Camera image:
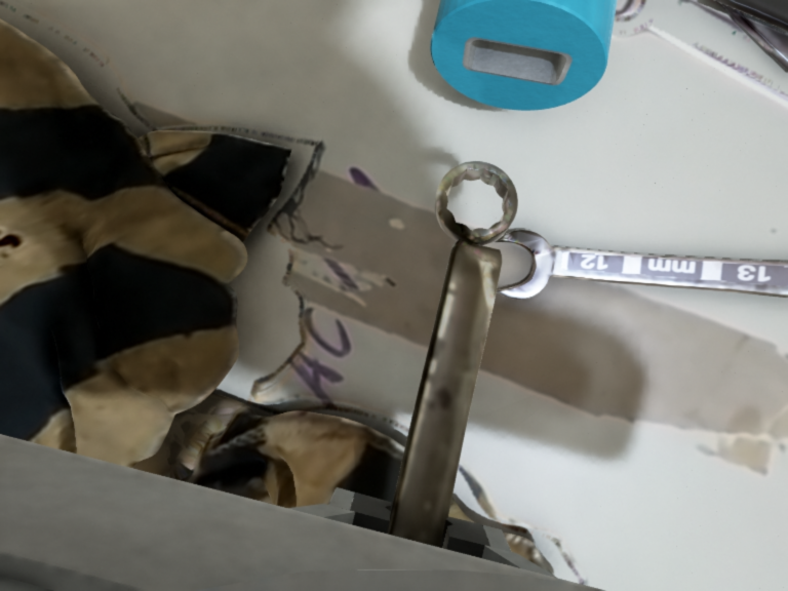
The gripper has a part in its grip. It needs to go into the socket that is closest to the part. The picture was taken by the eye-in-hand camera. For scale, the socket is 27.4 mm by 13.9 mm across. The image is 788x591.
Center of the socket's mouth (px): (515, 62)
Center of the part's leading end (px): (483, 165)
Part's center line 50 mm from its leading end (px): (445, 343)
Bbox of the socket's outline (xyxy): [466, 38, 569, 84]
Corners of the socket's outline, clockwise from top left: (471, 38), (569, 55), (556, 84), (466, 68)
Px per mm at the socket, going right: 3.5
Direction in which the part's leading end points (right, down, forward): [0.22, -0.97, 0.14]
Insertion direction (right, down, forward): [0.22, -0.95, 0.22]
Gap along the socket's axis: 34.6 mm
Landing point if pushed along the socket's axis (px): (505, 56)
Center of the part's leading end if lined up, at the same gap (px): (494, 170)
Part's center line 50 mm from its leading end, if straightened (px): (447, 342)

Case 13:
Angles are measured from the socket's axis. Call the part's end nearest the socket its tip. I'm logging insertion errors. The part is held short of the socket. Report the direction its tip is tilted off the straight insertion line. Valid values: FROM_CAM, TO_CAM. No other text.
TO_CAM

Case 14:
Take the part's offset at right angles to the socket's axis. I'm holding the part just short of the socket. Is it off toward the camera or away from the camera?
It's off toward the camera.

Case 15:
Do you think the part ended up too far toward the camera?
Yes

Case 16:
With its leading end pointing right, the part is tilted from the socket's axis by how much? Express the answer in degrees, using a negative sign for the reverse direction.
1

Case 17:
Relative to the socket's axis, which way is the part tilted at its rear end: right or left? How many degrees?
Left, 1°
